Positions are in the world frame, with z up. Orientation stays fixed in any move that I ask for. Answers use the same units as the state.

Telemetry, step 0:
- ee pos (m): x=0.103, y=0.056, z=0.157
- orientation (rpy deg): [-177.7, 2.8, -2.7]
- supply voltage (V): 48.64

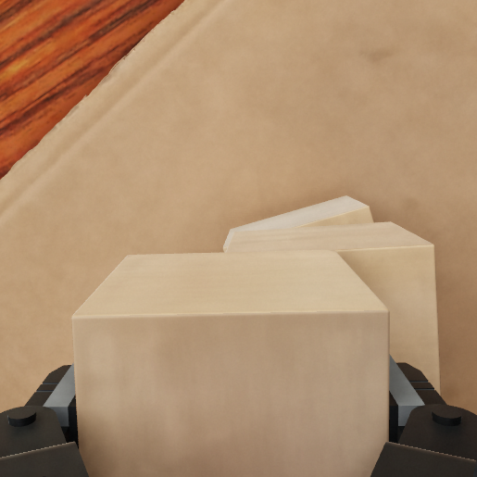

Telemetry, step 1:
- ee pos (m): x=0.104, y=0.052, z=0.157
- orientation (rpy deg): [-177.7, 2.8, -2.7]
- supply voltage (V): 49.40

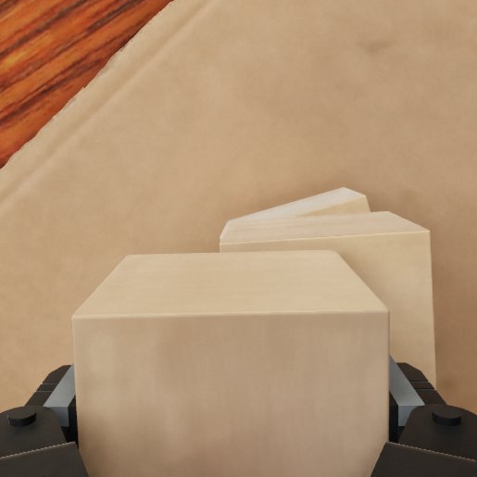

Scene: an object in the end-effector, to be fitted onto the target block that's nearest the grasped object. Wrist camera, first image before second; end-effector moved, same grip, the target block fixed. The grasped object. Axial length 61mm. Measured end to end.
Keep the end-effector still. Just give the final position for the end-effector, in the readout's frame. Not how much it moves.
x=0.104, y=0.052, z=0.157
